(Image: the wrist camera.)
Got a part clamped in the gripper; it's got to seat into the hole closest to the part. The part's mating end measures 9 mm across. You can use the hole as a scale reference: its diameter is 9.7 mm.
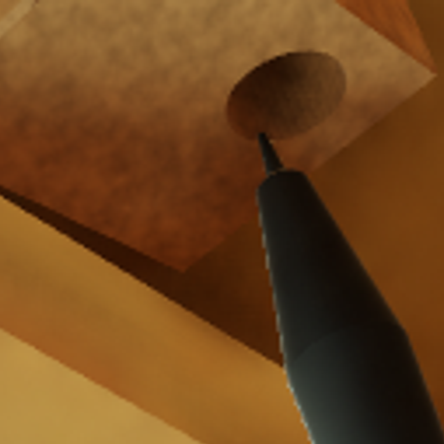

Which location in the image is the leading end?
(260, 133)
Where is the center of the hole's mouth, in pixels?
(286, 97)
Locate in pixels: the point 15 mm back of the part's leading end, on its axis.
(326, 297)
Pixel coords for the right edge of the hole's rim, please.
(346, 71)
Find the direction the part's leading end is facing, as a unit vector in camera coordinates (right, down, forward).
[-0.31, -0.87, 0.38]
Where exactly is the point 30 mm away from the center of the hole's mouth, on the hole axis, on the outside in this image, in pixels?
(419, 428)
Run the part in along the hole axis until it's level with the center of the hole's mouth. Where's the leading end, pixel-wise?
(245, 94)
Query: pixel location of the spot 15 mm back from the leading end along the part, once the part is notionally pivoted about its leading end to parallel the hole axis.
(324, 297)
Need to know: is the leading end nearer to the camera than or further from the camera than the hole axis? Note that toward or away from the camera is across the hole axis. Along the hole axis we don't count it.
nearer
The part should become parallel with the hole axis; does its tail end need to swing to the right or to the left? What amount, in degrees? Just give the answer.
0°
